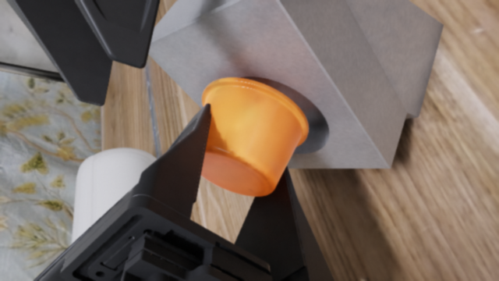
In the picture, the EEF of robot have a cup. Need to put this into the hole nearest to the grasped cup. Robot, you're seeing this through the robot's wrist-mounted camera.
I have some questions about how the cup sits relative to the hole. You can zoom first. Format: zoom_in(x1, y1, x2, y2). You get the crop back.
zoom_in(120, 0, 370, 250)
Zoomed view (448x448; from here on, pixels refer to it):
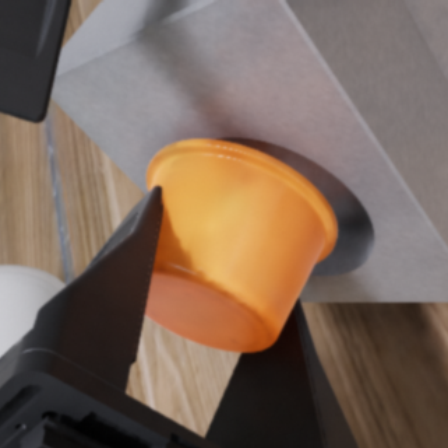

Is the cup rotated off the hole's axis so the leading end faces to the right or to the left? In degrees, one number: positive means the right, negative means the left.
-5

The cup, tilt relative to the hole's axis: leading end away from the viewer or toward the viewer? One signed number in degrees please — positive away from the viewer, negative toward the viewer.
0

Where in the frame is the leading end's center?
(240,207)

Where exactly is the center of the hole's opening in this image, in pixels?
(274,213)

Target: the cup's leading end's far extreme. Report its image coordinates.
(221,249)

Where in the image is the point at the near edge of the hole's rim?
(306,157)

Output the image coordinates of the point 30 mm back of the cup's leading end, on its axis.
(206,289)

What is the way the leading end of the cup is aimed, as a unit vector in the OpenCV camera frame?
[0.34, -0.82, 0.46]

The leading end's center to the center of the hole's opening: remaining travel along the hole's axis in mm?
4.2 mm

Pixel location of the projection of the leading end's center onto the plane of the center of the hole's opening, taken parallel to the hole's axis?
(246,197)
